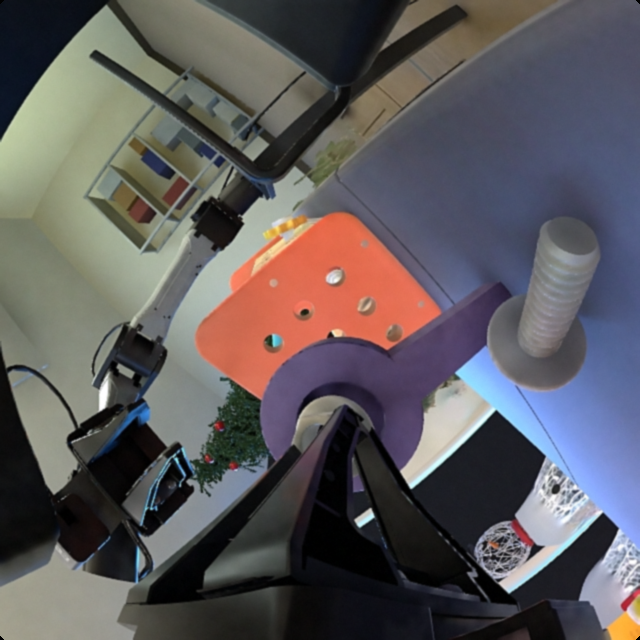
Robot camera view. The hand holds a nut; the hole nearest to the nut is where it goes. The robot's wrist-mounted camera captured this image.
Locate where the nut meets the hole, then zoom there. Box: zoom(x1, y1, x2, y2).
zoom(250, 330, 400, 480)
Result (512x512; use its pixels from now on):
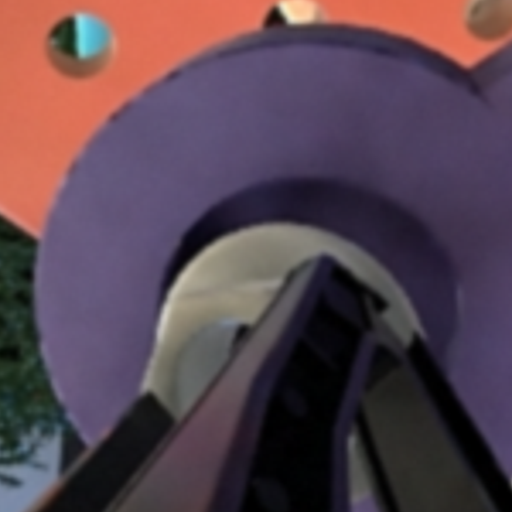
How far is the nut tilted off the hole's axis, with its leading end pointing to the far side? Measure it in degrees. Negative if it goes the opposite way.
6
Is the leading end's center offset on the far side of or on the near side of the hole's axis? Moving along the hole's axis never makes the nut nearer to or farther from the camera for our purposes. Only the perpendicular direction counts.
Far side
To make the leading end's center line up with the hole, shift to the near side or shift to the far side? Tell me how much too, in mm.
Near side, 2.1 mm
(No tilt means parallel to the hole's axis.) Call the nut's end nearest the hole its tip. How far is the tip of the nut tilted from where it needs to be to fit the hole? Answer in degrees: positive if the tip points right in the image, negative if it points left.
+24°
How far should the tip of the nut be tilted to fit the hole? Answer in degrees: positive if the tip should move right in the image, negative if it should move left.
-24°
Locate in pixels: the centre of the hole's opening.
(308, 323)
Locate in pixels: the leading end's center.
(291, 368)
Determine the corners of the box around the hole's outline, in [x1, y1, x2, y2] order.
[157, 176, 462, 455]
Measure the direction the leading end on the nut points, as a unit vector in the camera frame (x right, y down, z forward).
[0.50, 0.12, 0.86]
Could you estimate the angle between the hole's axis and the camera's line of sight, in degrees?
22 degrees
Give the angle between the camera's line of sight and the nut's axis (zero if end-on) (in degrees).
30 degrees
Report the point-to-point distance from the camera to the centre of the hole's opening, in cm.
12.8 cm
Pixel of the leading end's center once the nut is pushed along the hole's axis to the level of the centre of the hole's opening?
(298, 337)
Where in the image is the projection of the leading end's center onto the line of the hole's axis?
(302, 353)
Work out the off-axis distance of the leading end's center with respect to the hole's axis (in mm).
2.3 mm
